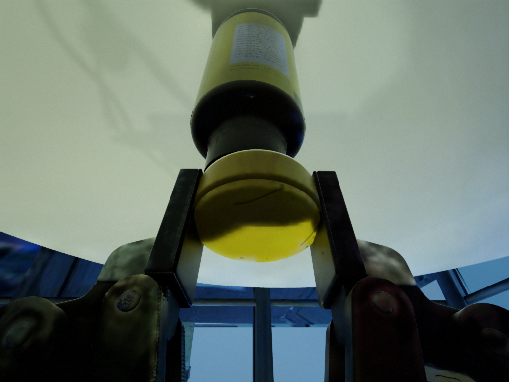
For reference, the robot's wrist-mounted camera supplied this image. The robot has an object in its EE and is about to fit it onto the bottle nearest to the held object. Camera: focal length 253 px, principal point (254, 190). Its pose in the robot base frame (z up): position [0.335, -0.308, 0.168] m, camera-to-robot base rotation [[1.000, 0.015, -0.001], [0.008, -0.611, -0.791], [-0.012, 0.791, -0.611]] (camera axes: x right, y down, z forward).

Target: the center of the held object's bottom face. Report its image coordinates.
(256, 196)

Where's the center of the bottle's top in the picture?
(245, 181)

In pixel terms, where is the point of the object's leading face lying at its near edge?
(259, 149)

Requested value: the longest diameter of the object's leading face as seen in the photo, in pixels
117 px

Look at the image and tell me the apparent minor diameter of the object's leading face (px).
81 px

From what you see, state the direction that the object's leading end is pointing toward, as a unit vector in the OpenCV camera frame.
[0.02, -0.71, 0.70]

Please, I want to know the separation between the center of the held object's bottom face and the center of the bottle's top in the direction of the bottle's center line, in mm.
8.6 mm

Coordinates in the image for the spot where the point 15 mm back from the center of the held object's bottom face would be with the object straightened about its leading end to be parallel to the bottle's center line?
(256, 235)

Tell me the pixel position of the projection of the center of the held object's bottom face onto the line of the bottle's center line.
(244, 200)

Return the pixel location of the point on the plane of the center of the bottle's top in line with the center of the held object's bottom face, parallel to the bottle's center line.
(257, 177)

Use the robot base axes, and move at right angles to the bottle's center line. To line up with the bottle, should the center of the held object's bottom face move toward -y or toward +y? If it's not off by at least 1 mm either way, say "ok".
-y

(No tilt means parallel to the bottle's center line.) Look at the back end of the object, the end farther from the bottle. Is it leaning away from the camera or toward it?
Toward it

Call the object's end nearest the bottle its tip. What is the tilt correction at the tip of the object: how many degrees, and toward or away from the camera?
7° toward the camera

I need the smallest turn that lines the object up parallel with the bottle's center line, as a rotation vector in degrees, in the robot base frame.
[7, 0, 0]

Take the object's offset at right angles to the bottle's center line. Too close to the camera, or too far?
Too close.

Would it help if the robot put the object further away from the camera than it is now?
Yes

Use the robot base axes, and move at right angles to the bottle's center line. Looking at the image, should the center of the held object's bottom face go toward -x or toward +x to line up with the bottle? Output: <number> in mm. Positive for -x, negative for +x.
4.2

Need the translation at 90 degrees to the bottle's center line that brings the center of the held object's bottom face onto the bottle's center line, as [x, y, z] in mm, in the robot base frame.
[-4.2, -2.6, 0.0]

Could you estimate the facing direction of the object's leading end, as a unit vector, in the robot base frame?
[0.00, -0.12, -0.99]

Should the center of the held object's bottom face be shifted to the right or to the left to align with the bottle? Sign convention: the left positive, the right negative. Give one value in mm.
4.2

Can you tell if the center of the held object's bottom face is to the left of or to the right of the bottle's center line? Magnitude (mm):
right, 4.2 mm

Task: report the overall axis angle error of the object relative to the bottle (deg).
7°
